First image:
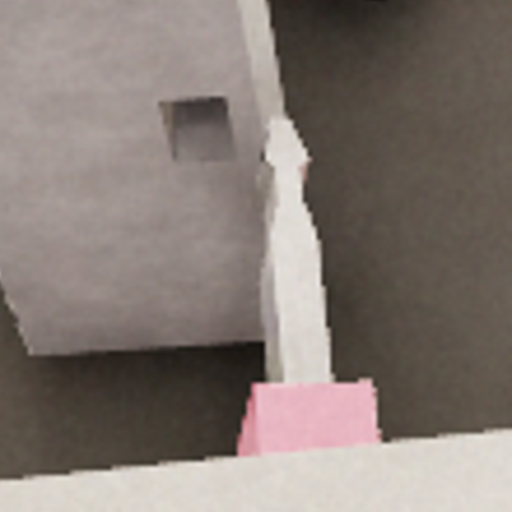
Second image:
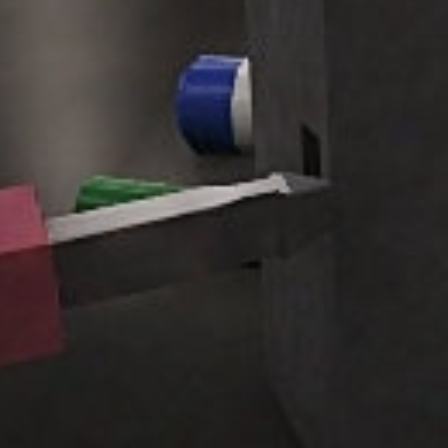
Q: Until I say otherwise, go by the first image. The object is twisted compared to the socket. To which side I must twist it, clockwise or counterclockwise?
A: Counterclockwise
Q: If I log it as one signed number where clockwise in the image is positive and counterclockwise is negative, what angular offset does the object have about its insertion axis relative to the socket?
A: 13°
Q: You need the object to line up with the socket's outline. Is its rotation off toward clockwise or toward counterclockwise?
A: It's off toward clockwise.
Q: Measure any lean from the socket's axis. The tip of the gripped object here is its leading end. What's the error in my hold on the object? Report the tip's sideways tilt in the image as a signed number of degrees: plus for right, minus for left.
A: -3°
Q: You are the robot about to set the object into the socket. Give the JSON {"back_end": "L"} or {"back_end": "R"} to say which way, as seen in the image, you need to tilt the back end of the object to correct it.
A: {"back_end": "L"}
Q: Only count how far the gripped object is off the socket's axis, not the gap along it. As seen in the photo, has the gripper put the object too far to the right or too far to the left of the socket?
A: It has put it too far to the right.
